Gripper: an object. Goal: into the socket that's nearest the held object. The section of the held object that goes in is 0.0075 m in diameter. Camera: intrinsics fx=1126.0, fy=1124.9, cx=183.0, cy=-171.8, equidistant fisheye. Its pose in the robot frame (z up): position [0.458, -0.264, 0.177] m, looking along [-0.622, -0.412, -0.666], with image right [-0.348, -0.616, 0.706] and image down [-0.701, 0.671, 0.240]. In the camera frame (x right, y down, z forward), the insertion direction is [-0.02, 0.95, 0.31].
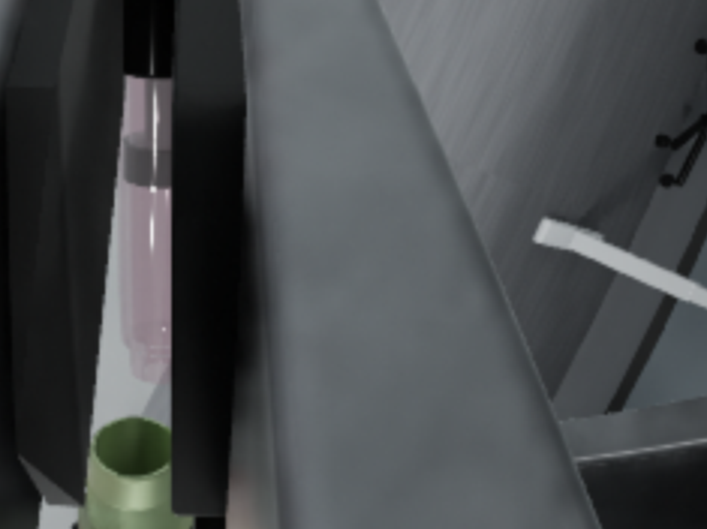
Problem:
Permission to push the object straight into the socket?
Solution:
Not yet. Swing the object's back end 16° toward the viewer, pivoting on its leading end. Move the object 2.3 mm to the left and 6.8 mm toward the viewer. Then guide it straight in.

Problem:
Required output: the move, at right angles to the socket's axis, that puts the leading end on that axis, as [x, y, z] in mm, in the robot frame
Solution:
[3.3, 5.4, 3.3]

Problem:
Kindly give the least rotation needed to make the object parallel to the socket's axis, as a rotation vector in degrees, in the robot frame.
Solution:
[-6, -10, 11]
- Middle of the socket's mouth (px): (134, 446)
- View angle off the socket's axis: 41°
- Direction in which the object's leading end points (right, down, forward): [-0.01, 1.00, 0.03]
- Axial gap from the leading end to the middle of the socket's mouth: 3.5 mm
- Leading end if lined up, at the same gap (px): (134, 422)
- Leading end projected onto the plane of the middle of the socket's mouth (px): (159, 394)
